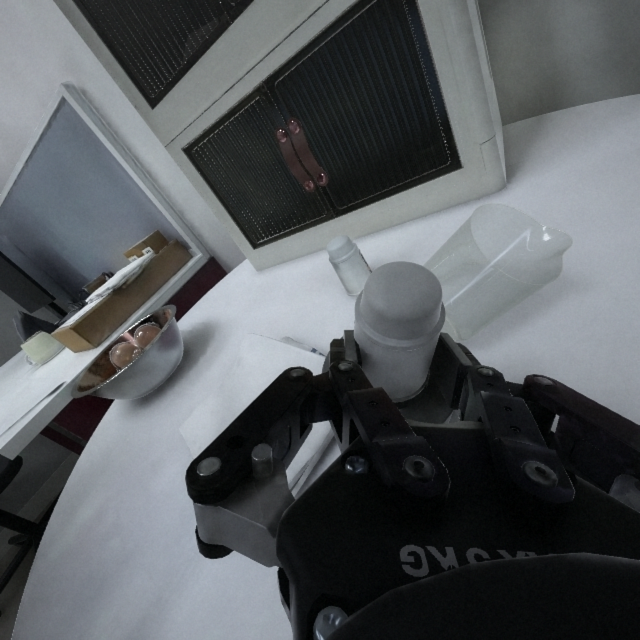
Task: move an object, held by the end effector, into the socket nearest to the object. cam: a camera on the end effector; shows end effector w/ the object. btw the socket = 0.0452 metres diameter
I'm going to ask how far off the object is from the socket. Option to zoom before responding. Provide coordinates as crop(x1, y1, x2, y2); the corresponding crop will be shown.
crop(310, 210, 540, 440)
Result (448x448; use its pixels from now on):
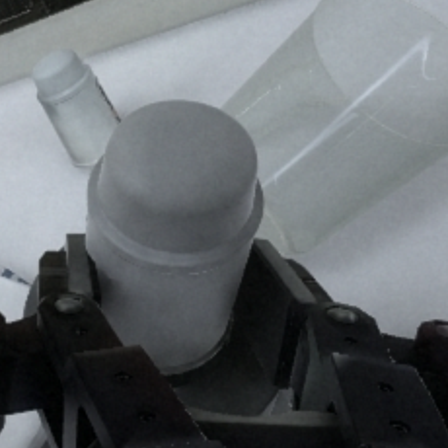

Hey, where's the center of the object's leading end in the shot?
(153, 303)

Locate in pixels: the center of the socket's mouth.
(151, 317)

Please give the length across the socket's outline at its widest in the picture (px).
156

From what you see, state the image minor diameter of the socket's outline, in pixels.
132

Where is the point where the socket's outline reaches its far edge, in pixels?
(153, 256)

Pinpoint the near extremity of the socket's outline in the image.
(149, 389)

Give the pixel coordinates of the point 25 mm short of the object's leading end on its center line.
(162, 259)

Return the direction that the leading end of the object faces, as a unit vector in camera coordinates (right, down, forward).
[0.09, 0.57, 0.82]

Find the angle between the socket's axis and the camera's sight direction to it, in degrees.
31

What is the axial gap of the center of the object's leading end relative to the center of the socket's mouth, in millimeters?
6.2

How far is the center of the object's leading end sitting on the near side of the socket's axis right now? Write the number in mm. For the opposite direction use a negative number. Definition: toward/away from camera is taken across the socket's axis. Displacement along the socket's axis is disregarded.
-1.0

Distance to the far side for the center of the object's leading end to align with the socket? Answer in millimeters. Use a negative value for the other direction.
-1.0

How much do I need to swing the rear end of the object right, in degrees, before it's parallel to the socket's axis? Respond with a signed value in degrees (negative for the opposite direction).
-4

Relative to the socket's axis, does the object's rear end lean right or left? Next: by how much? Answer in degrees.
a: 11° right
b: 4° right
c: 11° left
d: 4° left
b

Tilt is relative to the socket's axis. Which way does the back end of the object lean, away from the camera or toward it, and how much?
Toward the camera, 5 degrees.

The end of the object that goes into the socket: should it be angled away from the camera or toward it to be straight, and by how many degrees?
Toward the camera, 5°

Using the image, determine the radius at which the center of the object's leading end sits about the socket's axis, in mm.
1.1
